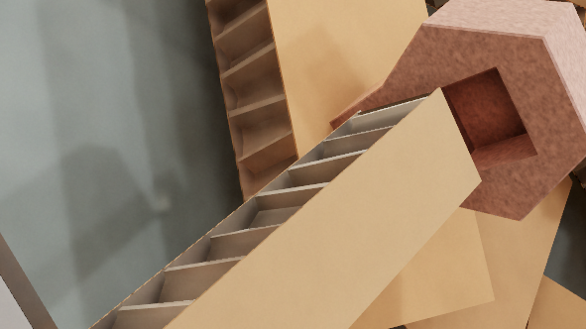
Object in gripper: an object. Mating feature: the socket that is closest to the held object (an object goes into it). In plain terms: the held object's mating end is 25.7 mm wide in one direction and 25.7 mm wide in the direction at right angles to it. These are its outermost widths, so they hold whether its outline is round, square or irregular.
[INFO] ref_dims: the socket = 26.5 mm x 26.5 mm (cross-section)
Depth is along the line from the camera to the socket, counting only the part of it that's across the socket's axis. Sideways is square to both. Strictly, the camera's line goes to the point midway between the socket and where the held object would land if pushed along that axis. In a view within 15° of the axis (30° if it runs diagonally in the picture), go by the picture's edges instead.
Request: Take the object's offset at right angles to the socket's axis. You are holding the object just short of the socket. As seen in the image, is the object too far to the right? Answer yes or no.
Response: No
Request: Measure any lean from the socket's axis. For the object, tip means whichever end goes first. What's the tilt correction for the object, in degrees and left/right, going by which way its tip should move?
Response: 3° left
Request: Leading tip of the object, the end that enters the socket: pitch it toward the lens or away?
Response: Away
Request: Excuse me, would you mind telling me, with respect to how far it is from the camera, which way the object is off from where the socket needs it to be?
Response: Too near the camera
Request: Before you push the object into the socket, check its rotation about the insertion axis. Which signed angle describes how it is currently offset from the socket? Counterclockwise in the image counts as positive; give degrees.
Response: -3°
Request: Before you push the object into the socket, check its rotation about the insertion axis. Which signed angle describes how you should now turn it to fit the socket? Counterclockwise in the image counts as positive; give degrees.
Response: +3°
